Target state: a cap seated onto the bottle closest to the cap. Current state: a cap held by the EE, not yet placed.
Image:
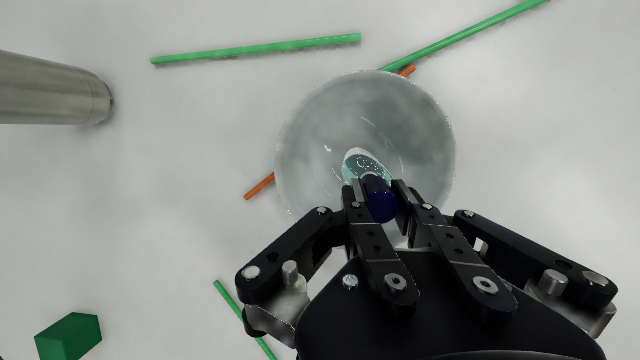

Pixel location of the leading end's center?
(372, 190)
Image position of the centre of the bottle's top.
(369, 180)
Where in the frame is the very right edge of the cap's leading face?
(389, 189)
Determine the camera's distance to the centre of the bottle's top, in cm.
18.8 cm
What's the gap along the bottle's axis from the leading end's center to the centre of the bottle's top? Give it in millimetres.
Hard to tell when looking along the axis: probably 0 to 17 mm. A look from the side would help.
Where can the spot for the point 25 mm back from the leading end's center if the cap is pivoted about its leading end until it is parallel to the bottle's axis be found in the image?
(376, 199)
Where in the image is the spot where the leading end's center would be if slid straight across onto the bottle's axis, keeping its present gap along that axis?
(370, 184)
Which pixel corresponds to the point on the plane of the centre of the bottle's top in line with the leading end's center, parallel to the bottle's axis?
(371, 186)
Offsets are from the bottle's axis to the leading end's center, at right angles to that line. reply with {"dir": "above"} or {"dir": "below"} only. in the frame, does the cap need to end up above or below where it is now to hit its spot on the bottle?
{"dir": "above"}
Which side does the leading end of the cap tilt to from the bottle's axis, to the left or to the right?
Left
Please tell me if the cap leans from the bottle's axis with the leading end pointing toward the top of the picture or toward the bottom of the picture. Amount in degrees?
Up, 12°
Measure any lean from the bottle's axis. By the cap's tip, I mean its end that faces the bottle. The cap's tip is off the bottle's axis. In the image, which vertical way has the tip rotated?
Up
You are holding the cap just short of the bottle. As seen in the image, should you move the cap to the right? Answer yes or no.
No
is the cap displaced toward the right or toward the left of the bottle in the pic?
toward the right
